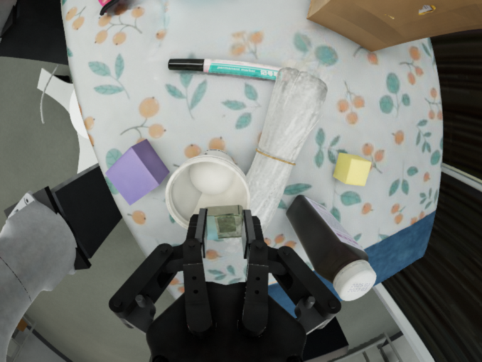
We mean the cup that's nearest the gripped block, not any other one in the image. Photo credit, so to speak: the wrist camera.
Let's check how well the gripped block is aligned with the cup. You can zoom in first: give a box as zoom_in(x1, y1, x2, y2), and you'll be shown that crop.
zoom_in(130, 120, 300, 290)
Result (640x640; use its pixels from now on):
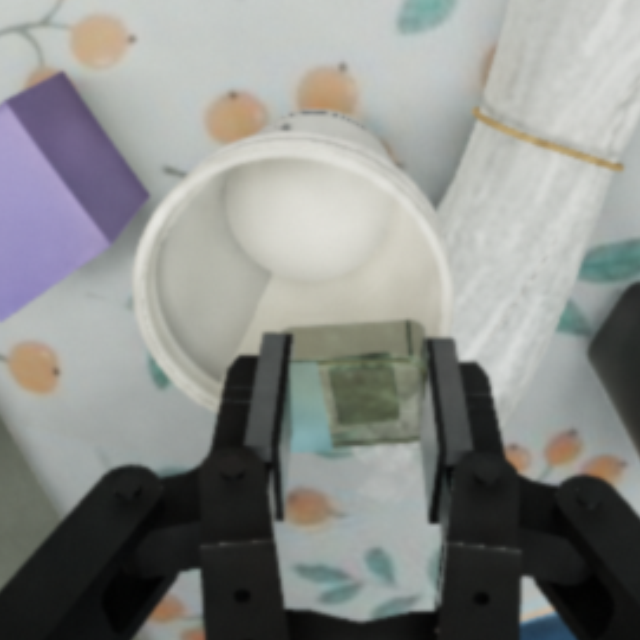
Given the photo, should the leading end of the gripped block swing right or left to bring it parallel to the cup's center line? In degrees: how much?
0 deg
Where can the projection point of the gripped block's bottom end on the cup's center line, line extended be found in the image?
[290, 314]
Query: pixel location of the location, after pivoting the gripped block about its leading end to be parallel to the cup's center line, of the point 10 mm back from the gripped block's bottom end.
[356, 387]
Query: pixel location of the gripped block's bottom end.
[356, 365]
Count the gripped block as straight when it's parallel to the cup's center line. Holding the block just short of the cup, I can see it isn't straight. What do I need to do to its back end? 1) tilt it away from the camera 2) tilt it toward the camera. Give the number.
2
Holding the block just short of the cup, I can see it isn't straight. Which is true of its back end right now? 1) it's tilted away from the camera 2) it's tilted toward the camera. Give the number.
1
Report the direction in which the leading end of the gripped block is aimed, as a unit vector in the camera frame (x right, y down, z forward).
[-0.05, -0.49, 0.87]
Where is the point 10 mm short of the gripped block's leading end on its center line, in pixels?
[355, 393]
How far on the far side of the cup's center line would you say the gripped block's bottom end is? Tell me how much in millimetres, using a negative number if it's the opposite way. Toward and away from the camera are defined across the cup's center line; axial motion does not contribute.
12
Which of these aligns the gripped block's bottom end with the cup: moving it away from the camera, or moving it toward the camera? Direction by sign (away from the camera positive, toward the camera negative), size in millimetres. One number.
-12
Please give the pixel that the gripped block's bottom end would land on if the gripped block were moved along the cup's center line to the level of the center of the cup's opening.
[356, 356]
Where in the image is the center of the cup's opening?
[292, 305]
